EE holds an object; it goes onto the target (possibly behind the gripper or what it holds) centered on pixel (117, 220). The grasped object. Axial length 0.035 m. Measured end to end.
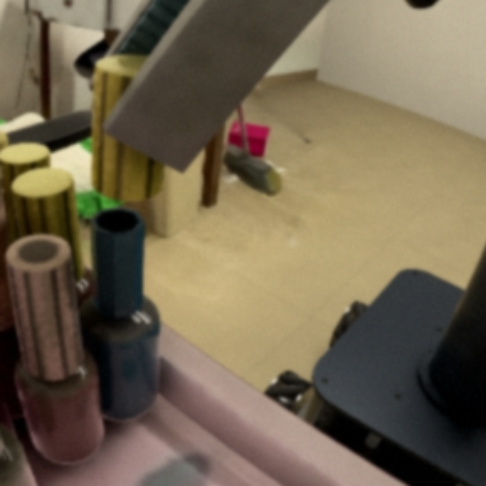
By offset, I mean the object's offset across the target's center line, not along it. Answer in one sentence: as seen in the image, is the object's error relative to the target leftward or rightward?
Its error is rightward.
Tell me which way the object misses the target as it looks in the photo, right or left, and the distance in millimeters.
Right, 2.9 millimeters
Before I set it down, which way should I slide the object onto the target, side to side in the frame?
Left
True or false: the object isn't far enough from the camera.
False
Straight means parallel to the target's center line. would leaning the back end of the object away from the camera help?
yes
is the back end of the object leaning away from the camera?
no
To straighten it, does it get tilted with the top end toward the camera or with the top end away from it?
Top away
